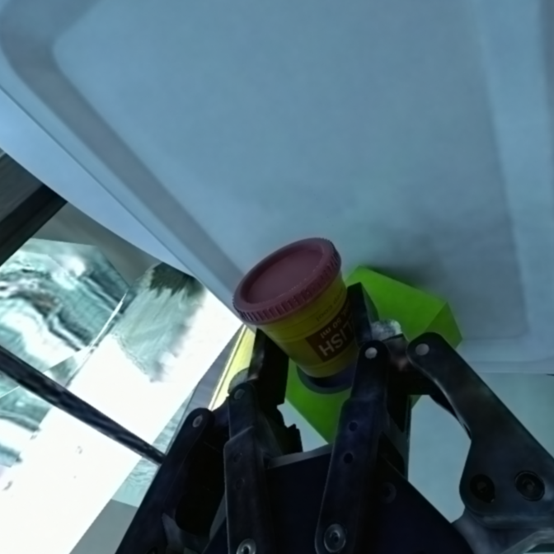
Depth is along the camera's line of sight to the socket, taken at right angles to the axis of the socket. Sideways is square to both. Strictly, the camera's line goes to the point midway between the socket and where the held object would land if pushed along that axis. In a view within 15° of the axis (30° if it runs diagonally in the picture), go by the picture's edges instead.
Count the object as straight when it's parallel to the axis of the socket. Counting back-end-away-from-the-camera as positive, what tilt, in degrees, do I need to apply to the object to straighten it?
-11 degrees

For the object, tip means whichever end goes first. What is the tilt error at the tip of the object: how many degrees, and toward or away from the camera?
11° toward the camera

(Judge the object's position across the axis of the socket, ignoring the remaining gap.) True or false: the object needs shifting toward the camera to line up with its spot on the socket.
False

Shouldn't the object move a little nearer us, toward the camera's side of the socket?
No
